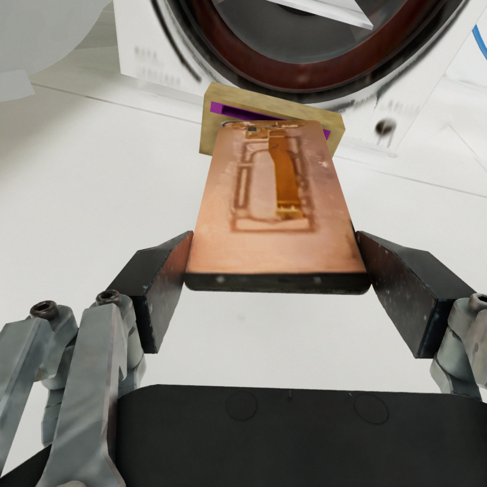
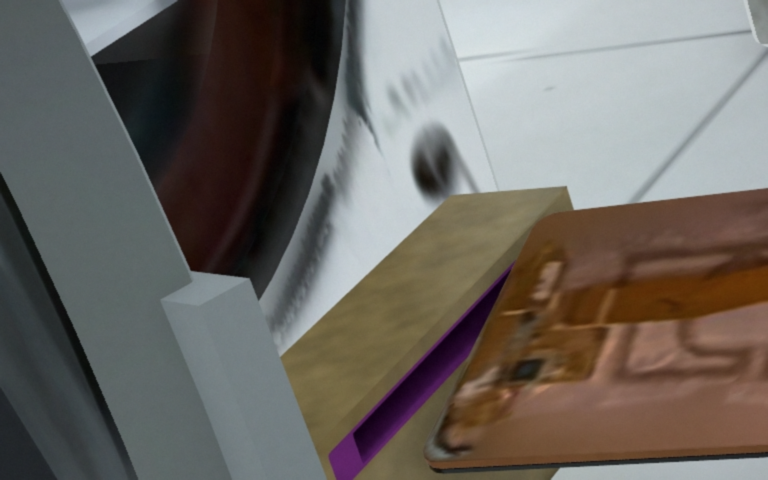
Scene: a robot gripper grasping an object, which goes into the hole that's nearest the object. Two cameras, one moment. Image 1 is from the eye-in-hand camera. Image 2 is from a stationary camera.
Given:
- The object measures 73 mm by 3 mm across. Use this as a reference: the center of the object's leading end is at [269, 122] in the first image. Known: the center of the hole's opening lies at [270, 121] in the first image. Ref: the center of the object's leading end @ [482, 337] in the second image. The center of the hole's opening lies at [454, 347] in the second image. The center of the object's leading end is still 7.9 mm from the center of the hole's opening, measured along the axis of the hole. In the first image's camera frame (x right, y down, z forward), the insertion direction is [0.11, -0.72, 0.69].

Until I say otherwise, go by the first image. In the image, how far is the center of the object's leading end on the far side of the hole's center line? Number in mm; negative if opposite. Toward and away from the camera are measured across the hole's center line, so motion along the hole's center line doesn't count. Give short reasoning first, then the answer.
The first image: leading end at [269, 122], hole at [270, 121]
The second image: leading end at [482, 337], hole at [454, 347]
Let g be the gap along the axis, d the offset away from the first image's camera, and s the offset to the right in the first image
s ≈ -0.6 mm
In the first image it looks 0.7 mm out along the axis: 0.39 g + 0.92 d = 0.7
In the second image it looks 5.5 mm out along the axis: 0.84 g + 0.33 d + 0.44 s = 5.5
Solving: g = 7.9 mm, d = -2.6 mm
=> -2.6

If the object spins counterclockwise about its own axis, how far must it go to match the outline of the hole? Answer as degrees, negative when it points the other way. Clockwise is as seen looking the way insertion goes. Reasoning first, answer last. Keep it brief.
Across its leading end, its midline runs from [223, 122] to [316, 122]
Matched to the hole, that would run from [224, 112] to [313, 131]
So it's rolled about 12° counterclockwise
=> -12

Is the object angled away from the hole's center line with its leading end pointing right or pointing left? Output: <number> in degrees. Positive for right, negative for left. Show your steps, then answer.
Leading end at [269, 122]
50 mm back along its center line: [271, 156]
If it were straight, that would be at [265, 156]
The difference has a component of 5.4 px right
At about 1.61 px/mm, that's 5.4 / 1.61 = 3.4 mm
Its tail end leans asin(3.4 / 50) = 4° that way, so its leading end points left
=> -4

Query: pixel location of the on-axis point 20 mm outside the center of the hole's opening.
[269, 133]

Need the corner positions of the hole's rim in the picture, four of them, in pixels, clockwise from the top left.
[222, 104], [319, 129], [316, 137], [221, 113]

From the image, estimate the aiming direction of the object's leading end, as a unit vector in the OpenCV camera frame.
[0.05, -0.72, 0.69]

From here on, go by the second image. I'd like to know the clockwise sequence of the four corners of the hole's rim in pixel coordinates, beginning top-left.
[535, 243], [544, 270], [363, 464], [352, 434]

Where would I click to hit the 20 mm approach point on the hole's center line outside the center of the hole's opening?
[541, 344]

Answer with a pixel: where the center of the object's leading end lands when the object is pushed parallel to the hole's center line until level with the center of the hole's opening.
[448, 338]

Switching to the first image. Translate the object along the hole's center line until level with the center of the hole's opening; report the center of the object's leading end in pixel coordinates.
[270, 117]

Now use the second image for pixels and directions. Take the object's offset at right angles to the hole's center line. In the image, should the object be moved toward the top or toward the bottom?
Bottom
